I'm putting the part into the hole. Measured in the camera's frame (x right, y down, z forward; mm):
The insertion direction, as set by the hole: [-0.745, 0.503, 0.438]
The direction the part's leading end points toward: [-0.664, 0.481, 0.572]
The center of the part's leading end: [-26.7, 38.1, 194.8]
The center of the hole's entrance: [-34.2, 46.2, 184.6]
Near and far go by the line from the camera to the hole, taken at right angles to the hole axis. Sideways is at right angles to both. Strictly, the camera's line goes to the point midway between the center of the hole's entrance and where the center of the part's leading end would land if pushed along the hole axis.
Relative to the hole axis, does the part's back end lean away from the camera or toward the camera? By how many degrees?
toward, 9°

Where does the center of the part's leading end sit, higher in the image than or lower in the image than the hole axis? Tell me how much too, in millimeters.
higher, 4.2 mm

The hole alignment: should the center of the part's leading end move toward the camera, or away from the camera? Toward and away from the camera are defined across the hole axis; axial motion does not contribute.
toward
